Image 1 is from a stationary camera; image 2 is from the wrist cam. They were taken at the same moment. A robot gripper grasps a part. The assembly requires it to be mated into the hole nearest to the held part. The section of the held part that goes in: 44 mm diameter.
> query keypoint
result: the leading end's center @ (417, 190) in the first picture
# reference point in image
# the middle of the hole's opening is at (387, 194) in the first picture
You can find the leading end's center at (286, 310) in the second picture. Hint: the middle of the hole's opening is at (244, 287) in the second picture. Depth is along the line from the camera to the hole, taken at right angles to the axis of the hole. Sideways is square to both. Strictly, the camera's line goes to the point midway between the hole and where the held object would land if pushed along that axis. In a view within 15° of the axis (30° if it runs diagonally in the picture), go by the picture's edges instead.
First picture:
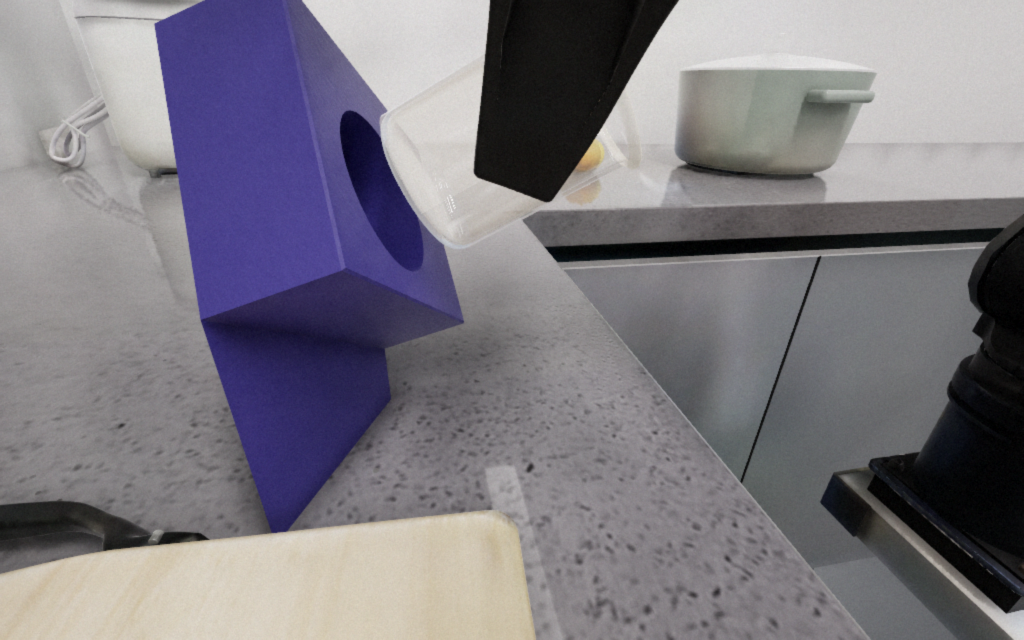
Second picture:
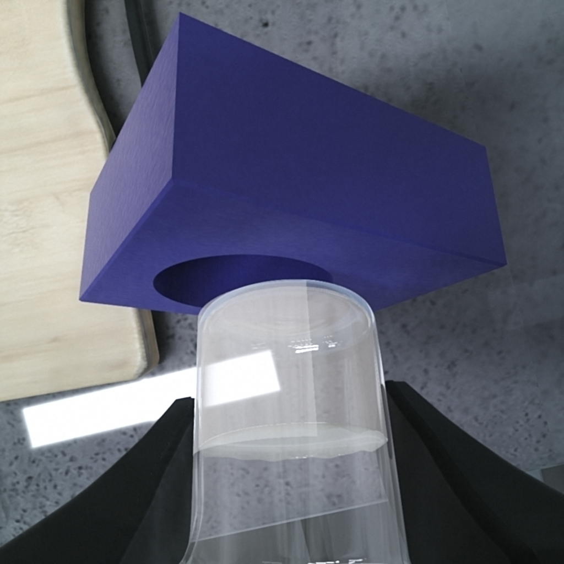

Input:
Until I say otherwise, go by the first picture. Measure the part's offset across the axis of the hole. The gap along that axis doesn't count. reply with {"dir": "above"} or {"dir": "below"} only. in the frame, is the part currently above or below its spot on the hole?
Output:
{"dir": "below"}
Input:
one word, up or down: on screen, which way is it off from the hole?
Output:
down
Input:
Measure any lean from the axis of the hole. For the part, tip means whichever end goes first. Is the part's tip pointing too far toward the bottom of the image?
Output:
Yes
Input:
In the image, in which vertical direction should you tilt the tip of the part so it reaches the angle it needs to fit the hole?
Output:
Up
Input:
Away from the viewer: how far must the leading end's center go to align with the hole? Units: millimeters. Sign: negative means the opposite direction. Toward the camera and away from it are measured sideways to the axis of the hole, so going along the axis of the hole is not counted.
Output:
-10
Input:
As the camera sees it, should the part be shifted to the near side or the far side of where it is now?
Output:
the near side
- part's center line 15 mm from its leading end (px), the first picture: (460, 166)
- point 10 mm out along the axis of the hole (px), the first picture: (420, 182)
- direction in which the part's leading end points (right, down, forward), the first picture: [-0.89, 0.43, 0.18]
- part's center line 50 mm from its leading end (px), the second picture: (297, 530)
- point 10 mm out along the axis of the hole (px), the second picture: (245, 325)
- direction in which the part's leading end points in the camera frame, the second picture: [-0.04, -0.89, 0.45]
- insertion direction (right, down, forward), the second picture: [-0.03, -0.95, 0.32]
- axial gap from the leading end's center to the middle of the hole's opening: 6 mm
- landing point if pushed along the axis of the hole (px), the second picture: (285, 288)
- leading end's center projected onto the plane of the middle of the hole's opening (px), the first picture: (399, 196)
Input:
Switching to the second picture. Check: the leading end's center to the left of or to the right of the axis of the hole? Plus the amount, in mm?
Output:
right, 10 mm
